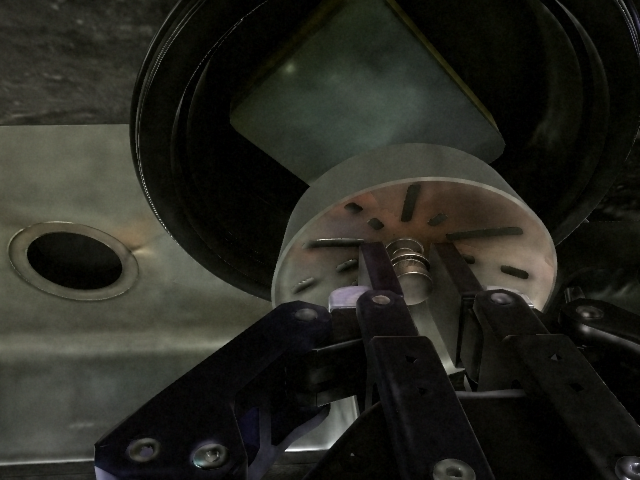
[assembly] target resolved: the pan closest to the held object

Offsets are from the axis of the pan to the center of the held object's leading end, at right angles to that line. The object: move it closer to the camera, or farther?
Closer

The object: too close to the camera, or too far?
Too far

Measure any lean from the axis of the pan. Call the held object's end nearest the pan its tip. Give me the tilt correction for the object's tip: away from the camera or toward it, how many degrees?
Toward the camera, 9°

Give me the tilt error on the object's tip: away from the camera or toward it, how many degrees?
Away from the camera, 9°

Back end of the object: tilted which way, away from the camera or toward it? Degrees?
Toward the camera, 9°
